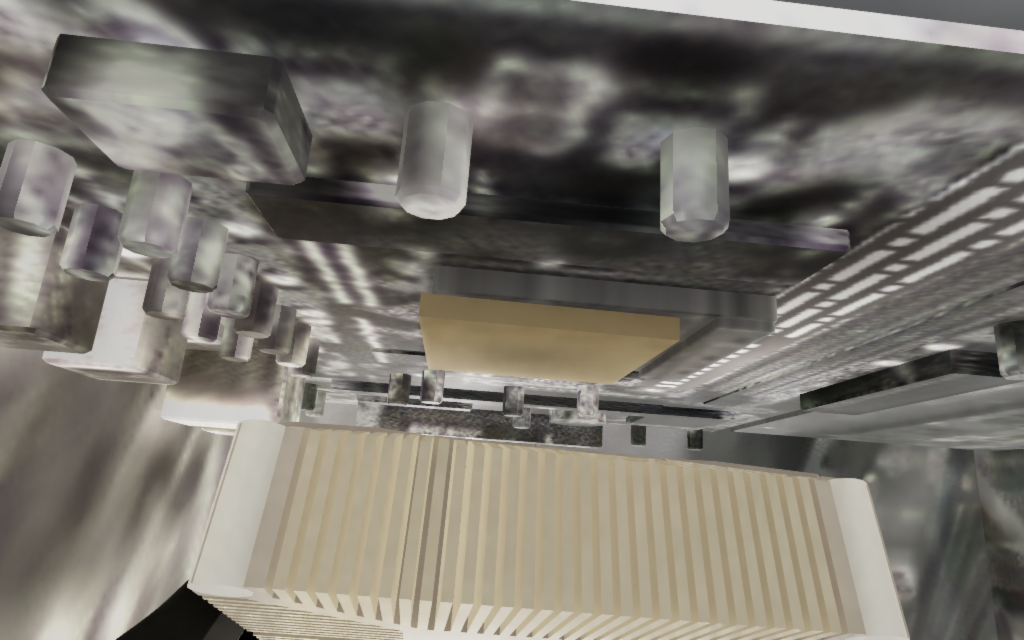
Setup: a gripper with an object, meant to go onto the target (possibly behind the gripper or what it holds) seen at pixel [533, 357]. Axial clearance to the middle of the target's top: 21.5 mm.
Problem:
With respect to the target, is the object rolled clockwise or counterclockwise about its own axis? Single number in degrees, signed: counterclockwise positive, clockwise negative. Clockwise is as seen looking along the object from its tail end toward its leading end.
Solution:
-1
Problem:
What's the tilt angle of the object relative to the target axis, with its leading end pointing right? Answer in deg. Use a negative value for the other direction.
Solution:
-1
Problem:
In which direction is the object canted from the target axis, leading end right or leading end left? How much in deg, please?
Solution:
left, 1 deg
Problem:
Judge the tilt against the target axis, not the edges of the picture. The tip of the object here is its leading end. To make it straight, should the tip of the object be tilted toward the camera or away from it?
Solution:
The tip should be tilted 18° toward the camera.
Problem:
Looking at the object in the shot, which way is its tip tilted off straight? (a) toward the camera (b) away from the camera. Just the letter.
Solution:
b
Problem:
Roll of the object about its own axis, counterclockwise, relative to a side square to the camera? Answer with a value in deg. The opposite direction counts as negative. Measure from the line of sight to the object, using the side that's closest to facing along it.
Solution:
-8
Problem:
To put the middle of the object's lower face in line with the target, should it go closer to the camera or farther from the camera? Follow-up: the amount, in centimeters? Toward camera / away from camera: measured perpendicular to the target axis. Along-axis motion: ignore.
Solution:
farther, 0.08 cm
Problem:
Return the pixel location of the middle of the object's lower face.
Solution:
(525, 480)
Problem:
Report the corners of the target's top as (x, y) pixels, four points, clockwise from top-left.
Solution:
(417, 315), (682, 339), (613, 385), (425, 369)
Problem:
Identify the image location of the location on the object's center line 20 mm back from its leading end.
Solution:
(521, 607)
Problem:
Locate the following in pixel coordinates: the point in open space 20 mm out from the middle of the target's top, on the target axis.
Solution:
(527, 471)
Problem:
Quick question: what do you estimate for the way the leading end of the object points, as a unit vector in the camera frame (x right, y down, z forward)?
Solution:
[0.05, -0.83, 0.56]
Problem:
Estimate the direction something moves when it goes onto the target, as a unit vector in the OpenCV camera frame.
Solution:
[0.06, -0.96, 0.27]
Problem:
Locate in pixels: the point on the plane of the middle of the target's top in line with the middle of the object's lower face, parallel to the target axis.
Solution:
(533, 356)
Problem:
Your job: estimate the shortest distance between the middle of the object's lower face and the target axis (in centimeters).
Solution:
0.08 cm
